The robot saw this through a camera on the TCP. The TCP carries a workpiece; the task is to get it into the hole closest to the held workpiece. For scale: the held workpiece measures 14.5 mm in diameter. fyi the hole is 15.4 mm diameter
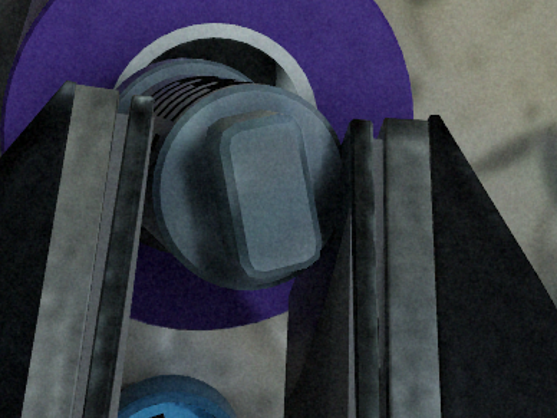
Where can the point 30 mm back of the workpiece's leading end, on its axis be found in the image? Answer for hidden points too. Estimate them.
(269, 194)
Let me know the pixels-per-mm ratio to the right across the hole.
12.2
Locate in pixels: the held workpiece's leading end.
(181, 150)
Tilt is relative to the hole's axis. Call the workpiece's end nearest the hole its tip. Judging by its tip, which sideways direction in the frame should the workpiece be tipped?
Right
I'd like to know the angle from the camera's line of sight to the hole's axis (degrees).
16°
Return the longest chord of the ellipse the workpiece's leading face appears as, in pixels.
188 px
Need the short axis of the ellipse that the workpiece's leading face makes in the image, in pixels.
178 px
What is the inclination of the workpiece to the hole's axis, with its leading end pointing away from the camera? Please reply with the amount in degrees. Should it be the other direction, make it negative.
9
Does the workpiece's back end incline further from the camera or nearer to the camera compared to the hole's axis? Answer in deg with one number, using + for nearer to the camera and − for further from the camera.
9
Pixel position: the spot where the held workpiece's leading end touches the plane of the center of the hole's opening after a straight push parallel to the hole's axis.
(178, 137)
